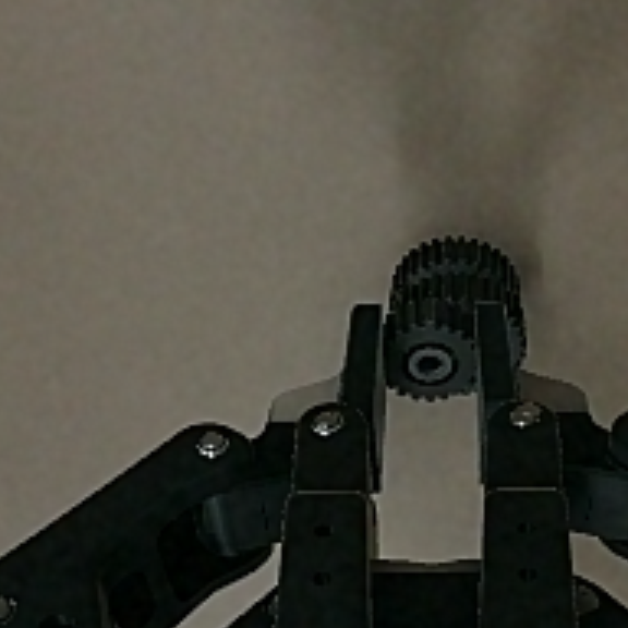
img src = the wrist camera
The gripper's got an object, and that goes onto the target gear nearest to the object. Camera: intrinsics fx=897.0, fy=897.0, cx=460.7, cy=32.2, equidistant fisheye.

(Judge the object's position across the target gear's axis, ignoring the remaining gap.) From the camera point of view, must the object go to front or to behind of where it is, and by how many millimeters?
To behind, 12.9 mm
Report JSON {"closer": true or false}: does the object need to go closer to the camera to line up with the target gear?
{"closer": false}
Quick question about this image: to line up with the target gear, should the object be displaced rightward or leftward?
It should be displaced rightward.
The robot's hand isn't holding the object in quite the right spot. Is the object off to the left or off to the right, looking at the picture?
It's off to the left.
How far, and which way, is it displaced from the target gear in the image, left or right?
6.6 mm left
